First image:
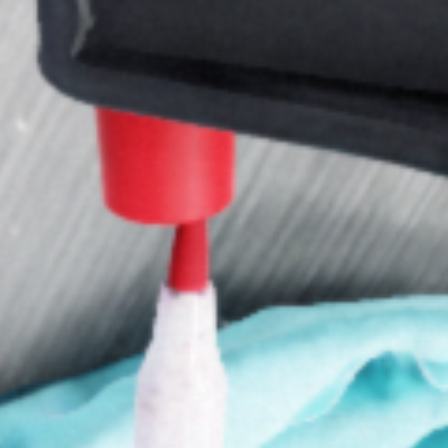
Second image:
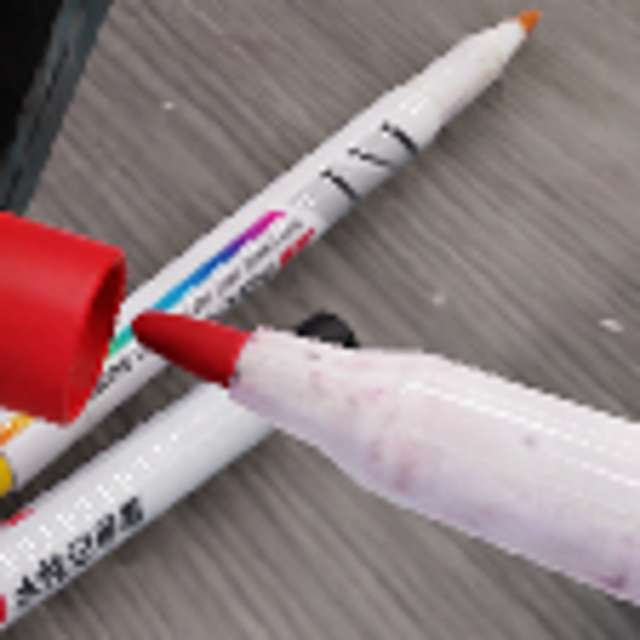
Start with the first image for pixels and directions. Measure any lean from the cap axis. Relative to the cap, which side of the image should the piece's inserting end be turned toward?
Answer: Left

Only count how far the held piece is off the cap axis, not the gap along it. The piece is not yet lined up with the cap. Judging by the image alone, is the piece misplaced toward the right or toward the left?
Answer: Toward the right

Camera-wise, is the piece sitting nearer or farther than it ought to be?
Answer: farther

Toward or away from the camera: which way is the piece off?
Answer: Away from the camera

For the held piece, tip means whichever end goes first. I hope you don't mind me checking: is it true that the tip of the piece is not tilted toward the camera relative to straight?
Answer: Yes

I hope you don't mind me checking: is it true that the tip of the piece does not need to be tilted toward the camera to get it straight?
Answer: No

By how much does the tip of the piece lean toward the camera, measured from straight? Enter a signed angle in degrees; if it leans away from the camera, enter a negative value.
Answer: -7°
